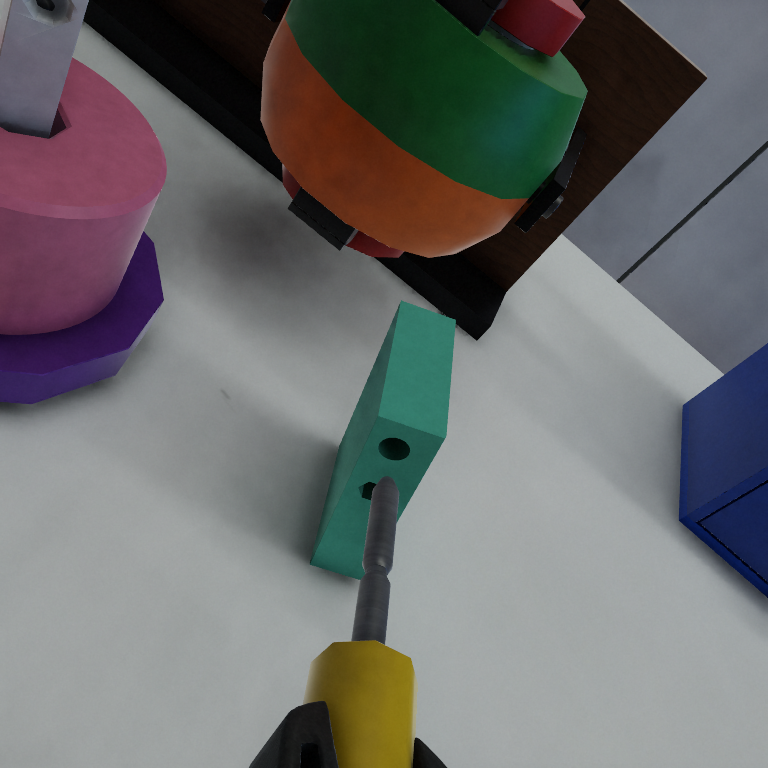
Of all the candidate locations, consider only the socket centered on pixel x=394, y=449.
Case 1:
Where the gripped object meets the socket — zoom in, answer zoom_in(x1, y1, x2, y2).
zoom_in(270, 370, 560, 660)
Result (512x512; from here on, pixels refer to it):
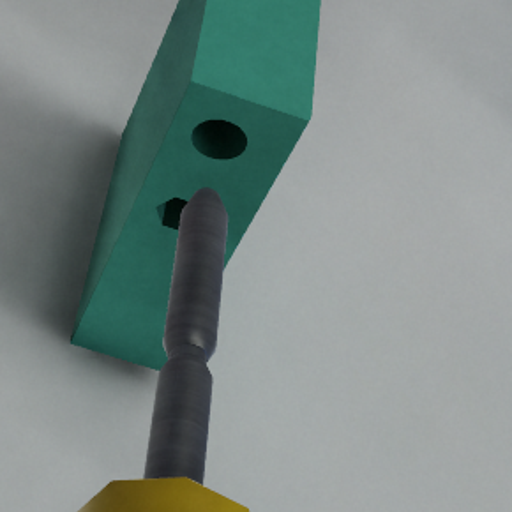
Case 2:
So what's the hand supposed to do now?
Tilt the gripped object's back end 6 degrees to the far side, pivoting on its leading end. Move the gripped object 6.6 mm to the far side. Then guide it straight in.
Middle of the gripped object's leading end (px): [207, 196]
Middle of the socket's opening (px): [219, 139]
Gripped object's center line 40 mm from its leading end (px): [175, 463]
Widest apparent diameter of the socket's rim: 57 px
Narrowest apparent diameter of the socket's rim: 40 px
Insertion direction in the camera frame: [0.13, -0.64, 0.76]
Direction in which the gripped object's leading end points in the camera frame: [0.08, -0.55, 0.83]
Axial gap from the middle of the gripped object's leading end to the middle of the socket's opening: 16.7 mm
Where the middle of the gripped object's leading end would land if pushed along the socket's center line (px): [221, 106]
